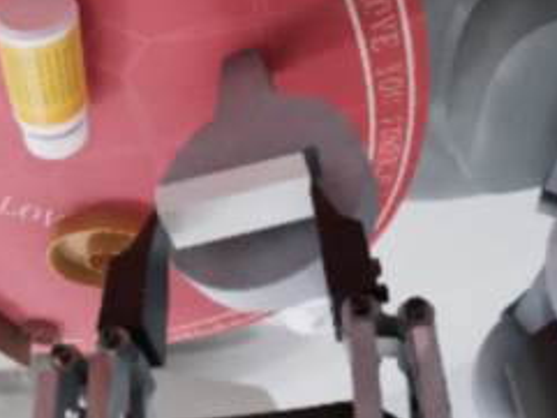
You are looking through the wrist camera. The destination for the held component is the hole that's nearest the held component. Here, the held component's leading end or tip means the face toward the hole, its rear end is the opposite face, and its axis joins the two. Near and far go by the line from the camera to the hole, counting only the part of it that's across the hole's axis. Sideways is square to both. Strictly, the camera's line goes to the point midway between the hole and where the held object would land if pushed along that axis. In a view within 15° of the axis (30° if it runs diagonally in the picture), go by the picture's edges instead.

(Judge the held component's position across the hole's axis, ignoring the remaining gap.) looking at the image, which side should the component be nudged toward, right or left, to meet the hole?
right

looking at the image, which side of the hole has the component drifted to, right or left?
left

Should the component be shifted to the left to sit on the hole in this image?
No

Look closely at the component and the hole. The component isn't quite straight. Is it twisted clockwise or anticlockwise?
anticlockwise

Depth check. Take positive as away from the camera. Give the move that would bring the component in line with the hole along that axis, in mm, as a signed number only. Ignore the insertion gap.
+16.7

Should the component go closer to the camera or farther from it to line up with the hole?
Farther

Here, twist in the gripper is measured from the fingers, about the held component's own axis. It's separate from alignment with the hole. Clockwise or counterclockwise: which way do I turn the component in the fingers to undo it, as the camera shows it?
clockwise

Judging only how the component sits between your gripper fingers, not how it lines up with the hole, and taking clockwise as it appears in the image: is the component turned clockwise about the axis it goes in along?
No

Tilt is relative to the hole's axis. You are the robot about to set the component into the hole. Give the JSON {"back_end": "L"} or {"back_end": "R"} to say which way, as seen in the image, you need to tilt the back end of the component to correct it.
{"back_end": "L"}
